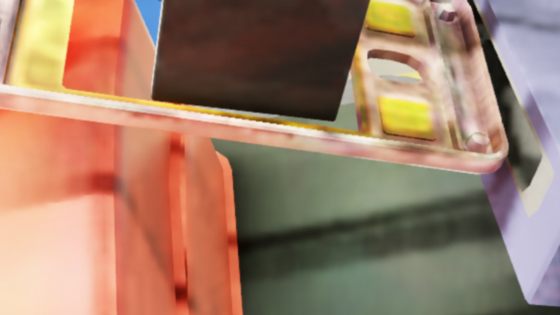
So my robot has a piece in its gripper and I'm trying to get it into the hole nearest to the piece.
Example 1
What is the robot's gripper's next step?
Twist the piece 7° anticlockwise, as seen from its back end. Shift the piece 2 mm nearer to the camera. Then push it straight in.

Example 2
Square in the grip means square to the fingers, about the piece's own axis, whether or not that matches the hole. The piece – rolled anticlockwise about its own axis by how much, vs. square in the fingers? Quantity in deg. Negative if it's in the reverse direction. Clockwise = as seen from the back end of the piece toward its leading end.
-6
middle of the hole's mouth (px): (494, 86)
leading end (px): (484, 79)
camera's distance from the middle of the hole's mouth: 19.7 cm
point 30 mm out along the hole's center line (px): (339, 64)
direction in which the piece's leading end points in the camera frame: [0.95, 0.12, 0.28]
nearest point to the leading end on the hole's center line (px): (487, 85)
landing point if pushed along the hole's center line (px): (492, 81)
